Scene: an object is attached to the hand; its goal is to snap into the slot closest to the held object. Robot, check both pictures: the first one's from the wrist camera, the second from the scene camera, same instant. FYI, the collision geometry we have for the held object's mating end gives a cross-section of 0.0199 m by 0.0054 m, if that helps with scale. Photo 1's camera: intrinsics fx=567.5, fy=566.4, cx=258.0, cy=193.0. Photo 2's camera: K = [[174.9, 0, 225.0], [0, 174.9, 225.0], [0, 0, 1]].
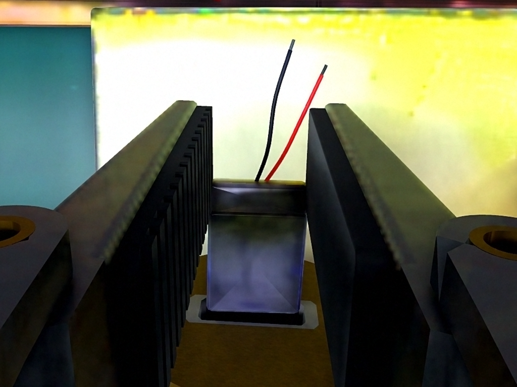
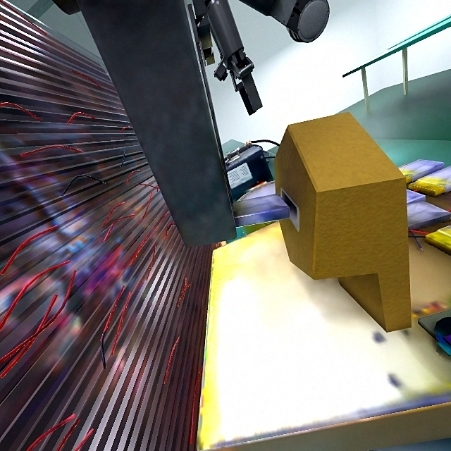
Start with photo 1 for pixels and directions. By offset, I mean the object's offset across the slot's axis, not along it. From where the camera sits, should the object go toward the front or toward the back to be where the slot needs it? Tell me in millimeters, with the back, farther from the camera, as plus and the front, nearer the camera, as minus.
+2 mm

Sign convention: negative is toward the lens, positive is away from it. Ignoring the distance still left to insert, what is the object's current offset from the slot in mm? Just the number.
-2

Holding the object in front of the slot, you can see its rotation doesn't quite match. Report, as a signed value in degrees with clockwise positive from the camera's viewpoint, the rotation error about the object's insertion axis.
-2 degrees

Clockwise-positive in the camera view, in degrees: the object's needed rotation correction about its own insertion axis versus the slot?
2°

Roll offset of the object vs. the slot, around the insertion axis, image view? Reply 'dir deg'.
ccw 2

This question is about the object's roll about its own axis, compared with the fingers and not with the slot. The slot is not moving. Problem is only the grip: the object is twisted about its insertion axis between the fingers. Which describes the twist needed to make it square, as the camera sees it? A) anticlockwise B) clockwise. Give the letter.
B

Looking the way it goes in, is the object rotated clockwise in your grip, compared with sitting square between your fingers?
No
